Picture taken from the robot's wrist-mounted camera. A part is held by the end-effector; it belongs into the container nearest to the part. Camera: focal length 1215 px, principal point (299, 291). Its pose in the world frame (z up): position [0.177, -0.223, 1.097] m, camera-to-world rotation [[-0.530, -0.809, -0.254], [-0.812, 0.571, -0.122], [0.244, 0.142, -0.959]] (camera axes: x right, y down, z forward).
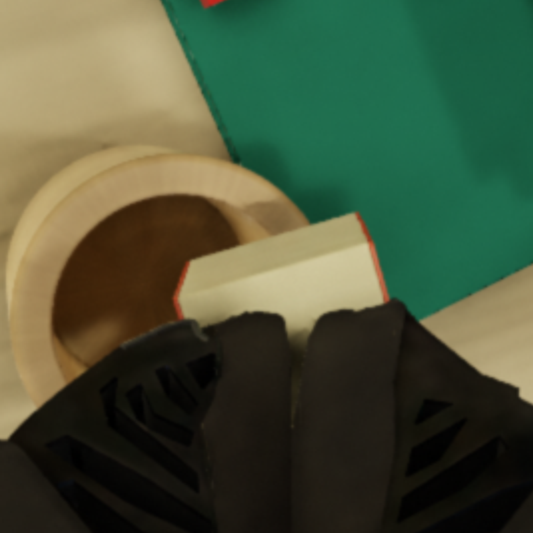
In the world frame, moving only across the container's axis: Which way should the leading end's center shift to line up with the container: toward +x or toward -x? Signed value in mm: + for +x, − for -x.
8.2
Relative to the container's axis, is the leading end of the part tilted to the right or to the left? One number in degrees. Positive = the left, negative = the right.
-13
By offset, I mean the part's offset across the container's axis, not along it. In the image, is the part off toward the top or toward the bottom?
Top
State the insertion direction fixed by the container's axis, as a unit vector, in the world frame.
[0.00, 0.00, -1.00]
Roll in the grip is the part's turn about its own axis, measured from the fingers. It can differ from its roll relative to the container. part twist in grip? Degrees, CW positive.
-16°
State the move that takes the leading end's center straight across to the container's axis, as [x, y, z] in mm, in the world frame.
[8.2, 16.1, 0.0]
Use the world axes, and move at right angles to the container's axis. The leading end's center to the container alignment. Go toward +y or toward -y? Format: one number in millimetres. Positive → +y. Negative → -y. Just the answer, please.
16.1
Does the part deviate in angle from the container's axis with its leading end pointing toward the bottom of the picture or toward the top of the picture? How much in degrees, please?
4° up
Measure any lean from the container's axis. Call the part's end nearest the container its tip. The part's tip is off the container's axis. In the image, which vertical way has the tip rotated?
Up
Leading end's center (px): (296, 316)
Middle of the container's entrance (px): (179, 319)
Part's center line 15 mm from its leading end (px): (298, 338)
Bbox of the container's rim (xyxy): [52, 194, 300, 440]
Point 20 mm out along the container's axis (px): (198, 340)
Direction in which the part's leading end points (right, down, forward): [-0.02, -0.21, 0.98]
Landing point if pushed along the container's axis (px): (278, 304)
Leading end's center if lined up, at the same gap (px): (191, 332)
